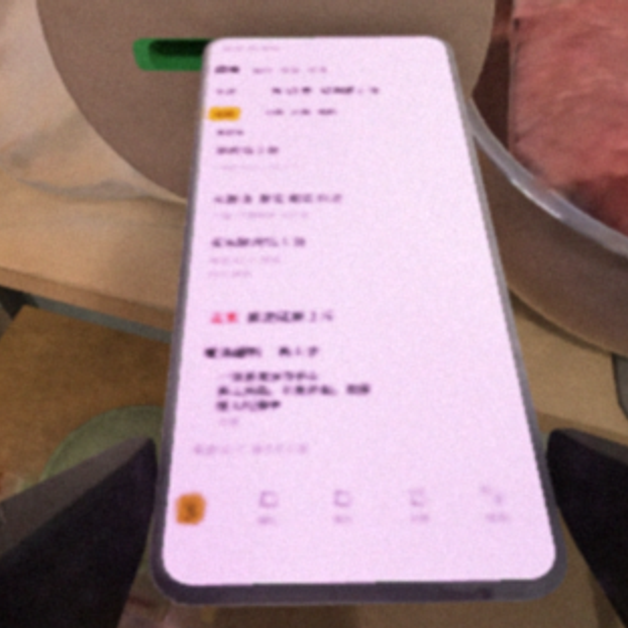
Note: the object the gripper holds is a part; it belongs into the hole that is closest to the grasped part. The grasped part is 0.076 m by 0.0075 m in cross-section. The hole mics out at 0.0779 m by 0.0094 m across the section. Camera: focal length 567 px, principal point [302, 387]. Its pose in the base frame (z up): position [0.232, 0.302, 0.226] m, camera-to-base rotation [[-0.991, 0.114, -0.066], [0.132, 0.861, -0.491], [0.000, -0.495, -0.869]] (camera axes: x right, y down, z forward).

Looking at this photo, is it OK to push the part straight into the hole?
No. Shift the part 18.9 mm to the left and 7.5 mm away from the viewer. Then slide it straight in.

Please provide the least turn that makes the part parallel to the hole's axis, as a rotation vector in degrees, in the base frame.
[2, 0, -1]

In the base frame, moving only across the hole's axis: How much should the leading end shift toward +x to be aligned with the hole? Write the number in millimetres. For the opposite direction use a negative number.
18.9

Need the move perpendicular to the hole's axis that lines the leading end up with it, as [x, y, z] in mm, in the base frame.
[18.9, -2.6, -7.1]

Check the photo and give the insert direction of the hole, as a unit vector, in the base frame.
[-0.13, -0.99, 0.00]

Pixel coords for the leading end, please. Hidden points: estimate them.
[327, 44]

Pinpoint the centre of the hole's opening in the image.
[268, 55]

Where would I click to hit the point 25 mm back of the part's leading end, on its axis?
[330, 96]

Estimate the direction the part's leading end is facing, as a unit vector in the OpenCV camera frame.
[-0.02, -0.89, 0.46]

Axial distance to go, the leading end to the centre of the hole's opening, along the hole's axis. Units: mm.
6.3 mm

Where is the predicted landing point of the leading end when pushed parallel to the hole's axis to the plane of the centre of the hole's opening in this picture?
[326, 33]
